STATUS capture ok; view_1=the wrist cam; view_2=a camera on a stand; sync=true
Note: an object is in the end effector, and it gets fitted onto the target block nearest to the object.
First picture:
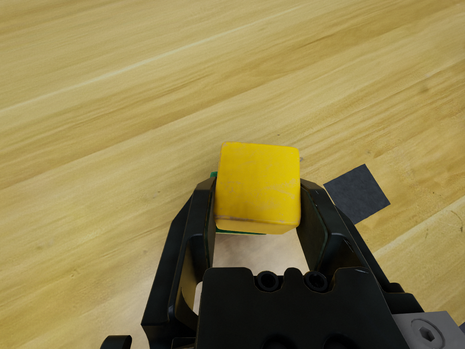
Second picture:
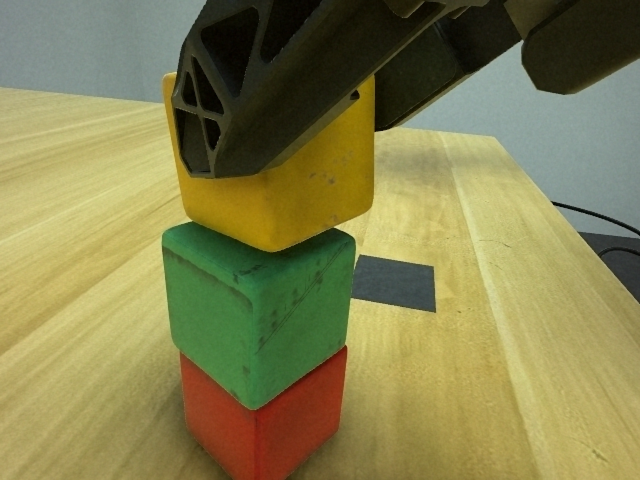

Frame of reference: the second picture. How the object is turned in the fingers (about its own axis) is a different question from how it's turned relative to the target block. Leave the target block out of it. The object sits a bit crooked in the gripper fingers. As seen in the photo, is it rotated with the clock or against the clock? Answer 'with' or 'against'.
with
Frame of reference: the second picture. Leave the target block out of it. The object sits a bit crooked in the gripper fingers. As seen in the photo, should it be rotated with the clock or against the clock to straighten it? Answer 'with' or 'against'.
against
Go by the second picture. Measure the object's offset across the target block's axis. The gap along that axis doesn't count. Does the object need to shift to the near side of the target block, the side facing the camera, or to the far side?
near
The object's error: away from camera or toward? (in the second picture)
Away from the camera.
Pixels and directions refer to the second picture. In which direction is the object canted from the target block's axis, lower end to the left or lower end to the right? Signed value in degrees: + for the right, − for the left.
+6.0
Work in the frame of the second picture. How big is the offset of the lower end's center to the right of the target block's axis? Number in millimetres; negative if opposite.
+5.4
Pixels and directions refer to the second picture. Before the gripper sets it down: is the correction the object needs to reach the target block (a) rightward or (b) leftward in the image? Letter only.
b
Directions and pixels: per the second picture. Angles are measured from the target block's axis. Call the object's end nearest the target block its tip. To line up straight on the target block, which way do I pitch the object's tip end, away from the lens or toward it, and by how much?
Away from the lens, 1.8°
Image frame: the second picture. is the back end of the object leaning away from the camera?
yes
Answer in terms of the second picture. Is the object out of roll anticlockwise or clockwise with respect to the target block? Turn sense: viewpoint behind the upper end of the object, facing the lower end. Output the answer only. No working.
Clockwise
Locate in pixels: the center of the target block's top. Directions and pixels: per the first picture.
(238, 201)
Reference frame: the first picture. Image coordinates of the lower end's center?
(251, 200)
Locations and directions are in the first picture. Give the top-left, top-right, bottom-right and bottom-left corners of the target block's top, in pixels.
(210, 170), (269, 174), (268, 235), (205, 231)
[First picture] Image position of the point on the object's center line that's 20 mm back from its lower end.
(254, 191)
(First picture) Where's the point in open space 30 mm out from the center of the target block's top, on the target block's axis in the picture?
(243, 193)
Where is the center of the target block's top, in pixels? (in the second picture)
(260, 232)
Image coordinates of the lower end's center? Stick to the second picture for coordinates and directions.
(279, 215)
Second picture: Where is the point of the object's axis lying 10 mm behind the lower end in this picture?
(277, 182)
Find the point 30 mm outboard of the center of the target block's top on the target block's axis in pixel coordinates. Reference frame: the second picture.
(261, 124)
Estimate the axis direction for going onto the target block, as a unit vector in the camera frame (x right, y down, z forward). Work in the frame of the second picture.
[-0.07, 0.90, 0.42]
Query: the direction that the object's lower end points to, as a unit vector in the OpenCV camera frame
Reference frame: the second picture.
[0.04, 0.91, 0.40]
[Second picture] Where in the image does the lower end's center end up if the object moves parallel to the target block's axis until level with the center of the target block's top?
(279, 224)
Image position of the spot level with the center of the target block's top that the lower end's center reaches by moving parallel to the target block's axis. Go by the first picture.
(250, 201)
